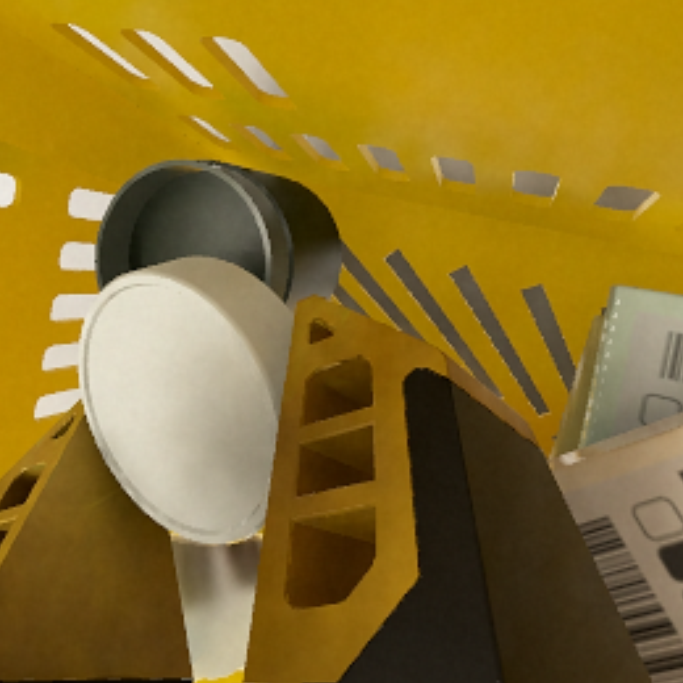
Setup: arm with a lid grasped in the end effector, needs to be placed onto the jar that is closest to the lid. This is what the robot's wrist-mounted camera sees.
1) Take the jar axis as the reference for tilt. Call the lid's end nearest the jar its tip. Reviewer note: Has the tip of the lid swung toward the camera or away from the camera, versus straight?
The tip has swung 15° toward the camera.

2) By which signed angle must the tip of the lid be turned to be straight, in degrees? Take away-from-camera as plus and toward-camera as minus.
+15°

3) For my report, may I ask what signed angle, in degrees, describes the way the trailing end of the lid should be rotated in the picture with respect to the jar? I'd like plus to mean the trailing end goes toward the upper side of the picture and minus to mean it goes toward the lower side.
+5°

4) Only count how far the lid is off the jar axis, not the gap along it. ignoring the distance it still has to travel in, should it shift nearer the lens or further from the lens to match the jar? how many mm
further from the lens, 7.1 mm
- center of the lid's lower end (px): [214, 382]
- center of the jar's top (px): [176, 262]
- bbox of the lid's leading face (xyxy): [127, 256, 329, 506]
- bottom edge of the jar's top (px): [203, 364]
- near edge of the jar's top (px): [267, 231]
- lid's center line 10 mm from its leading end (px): [182, 400]
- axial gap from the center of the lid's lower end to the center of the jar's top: 9.1 mm
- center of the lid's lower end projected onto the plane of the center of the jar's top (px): [233, 372]
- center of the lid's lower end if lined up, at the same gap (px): [154, 264]
